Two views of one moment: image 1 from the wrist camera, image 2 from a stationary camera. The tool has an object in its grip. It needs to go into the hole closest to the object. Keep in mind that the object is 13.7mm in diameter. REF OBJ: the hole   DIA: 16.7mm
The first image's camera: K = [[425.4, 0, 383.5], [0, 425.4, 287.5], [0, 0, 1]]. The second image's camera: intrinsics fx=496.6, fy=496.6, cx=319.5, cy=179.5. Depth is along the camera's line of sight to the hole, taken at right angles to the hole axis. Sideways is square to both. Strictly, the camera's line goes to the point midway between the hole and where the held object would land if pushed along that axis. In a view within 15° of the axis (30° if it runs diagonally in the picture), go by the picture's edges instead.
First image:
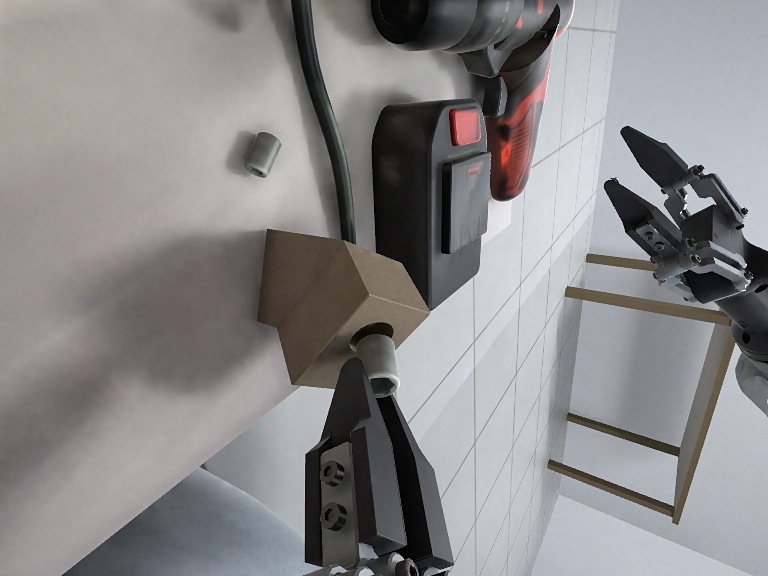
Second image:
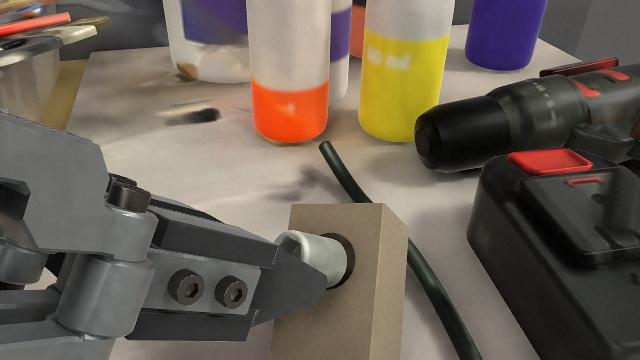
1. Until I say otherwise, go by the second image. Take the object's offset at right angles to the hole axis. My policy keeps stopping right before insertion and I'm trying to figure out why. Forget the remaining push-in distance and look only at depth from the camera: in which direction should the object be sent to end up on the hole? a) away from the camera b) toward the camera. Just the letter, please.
a

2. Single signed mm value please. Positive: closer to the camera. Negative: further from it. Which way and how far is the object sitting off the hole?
1.7

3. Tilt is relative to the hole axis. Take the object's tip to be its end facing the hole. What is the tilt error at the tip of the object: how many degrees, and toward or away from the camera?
11° toward the camera

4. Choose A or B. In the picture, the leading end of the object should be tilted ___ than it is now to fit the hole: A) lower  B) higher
A
